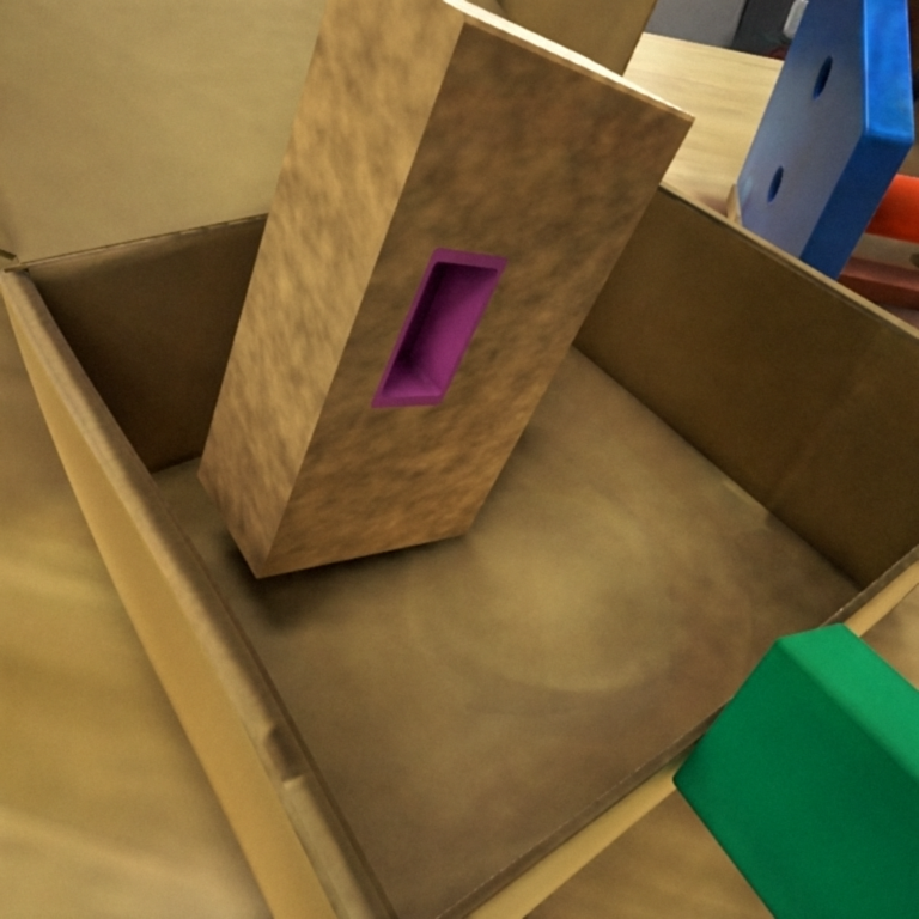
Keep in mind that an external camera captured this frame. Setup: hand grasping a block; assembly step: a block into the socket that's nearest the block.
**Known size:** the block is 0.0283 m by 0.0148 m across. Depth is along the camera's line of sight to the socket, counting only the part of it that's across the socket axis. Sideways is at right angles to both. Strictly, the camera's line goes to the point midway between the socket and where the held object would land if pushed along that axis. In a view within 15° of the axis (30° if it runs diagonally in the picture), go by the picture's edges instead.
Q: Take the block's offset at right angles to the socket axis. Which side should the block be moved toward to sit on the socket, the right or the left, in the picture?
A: right

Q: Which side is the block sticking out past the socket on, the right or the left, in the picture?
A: left

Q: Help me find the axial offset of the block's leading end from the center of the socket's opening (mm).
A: 82.6 mm

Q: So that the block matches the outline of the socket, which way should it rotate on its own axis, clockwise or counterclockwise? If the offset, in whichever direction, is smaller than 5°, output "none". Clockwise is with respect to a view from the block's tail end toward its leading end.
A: none

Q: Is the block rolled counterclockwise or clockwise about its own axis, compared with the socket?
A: Counterclockwise

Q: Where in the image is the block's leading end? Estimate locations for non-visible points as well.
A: (752, 701)

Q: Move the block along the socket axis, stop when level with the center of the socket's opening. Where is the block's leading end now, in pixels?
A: (421, 353)

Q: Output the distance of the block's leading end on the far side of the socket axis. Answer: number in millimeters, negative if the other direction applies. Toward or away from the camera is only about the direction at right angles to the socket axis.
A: 0.3

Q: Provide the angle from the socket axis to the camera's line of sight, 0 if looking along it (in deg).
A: 50°

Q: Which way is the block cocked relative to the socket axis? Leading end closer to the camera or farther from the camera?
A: Farther

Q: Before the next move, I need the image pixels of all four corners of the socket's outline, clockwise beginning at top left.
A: (435, 260), (499, 269), (440, 395), (379, 397)

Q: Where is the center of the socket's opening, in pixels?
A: (438, 334)

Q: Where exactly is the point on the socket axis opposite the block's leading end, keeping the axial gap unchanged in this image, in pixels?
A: (779, 677)

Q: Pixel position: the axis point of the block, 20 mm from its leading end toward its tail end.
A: (879, 840)

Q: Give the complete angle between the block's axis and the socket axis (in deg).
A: 11°
